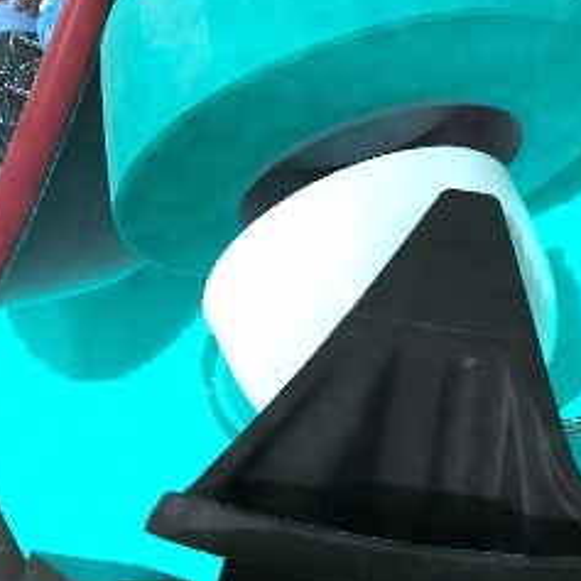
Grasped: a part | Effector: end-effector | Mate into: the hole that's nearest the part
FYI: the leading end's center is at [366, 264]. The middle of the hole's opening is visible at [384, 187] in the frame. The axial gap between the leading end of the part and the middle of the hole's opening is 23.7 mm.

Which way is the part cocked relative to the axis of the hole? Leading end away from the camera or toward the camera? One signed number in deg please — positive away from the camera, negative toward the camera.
13

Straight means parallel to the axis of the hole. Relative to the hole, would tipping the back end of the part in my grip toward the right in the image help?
No

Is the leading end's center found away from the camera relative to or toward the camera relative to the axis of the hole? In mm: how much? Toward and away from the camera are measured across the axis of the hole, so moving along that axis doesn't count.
14.8 mm toward
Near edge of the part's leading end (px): [323, 174]
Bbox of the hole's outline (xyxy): [238, 104, 523, 246]
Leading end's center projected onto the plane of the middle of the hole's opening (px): [341, 180]
